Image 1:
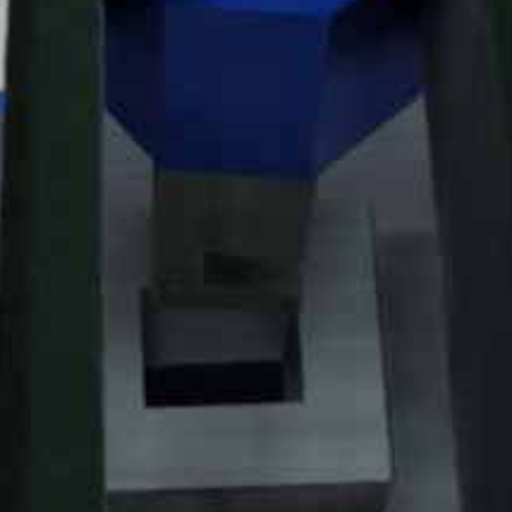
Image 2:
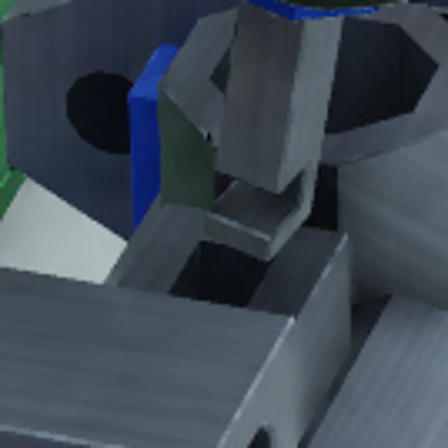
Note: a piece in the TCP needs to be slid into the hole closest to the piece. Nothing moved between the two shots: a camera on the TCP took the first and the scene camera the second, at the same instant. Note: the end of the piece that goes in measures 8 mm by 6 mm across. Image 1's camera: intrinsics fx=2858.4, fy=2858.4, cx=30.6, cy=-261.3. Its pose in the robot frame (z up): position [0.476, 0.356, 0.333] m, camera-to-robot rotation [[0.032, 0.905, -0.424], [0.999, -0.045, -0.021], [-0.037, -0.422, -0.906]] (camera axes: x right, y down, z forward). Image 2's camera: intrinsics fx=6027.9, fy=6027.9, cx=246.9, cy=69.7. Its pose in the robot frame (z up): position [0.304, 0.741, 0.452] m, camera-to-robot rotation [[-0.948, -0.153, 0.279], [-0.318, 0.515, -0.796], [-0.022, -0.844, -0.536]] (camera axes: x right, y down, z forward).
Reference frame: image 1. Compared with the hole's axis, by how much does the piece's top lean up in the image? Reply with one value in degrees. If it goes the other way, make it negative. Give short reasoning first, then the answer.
Leading end at (228, 258)
20 mm back along its center line: (241, 85)
If it were straight, that would be at (239, 149)
The difference has a component of 65.9 px up in the image
At about 20.27 px/mm, that's 65.9 / 20.27 = 3.3 mm
Its top leans asin(3.3 / 20) = 9° that way, so its leading end points down in the image
Answer: 9

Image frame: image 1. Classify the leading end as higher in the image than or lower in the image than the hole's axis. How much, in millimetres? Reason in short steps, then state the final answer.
Leading end at (228, 258), hole at (221, 344)
Gap along the axis ≈ 5.8 mm
Pushed straight in, it lands at (226, 285)
Its miss has a component of 58.7 px up in the image
Scale that way ≈ 17.98 px/mm
Offset = 58.7 / 17.98 = 3.3 mm
Answer: 3.3 mm higher

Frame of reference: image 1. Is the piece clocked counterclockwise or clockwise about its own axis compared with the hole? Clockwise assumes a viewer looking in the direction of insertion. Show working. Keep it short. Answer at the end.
Across its leading end, its midline runs from (154, 251) to (303, 265)
Matched to the hole, that would run from (154, 261) to (303, 255)
So it's rolled about 8° clockwise
Answer: clockwise

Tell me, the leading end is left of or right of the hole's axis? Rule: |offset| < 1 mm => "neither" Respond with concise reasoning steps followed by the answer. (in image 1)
Leading end at (228, 258), hole at (221, 344)
Gap along the axis ≈ 5.8 mm
Pushed straight in, it lands at (226, 285)
Its miss has a component of 6.7 px right
Scale that way ≈ 18.16 px/mm
Offset = 6.7 / 18.16 = 0.4 mm
Answer: neither
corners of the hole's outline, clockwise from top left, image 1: (138, 286), (296, 280), (305, 402), (144, 409)
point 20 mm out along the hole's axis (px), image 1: (230, 249)
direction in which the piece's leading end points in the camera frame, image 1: [0.03, 0.56, 0.83]
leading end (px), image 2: (256, 226)
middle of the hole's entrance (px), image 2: (221, 275)
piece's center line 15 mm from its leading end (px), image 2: (280, 76)
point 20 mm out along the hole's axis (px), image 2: (215, 66)
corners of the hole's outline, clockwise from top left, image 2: (199, 239), (278, 253), (244, 312), (164, 298)
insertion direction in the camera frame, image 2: [0.02, 0.84, 0.54]
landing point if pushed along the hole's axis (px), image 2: (257, 285)

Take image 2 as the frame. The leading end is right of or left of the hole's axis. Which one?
right

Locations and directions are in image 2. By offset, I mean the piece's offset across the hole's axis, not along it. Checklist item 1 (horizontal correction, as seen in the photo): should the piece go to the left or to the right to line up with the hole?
Left

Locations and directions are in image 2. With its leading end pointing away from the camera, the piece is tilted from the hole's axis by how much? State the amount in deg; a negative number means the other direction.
4

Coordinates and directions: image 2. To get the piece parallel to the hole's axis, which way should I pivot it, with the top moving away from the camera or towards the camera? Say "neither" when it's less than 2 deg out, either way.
away
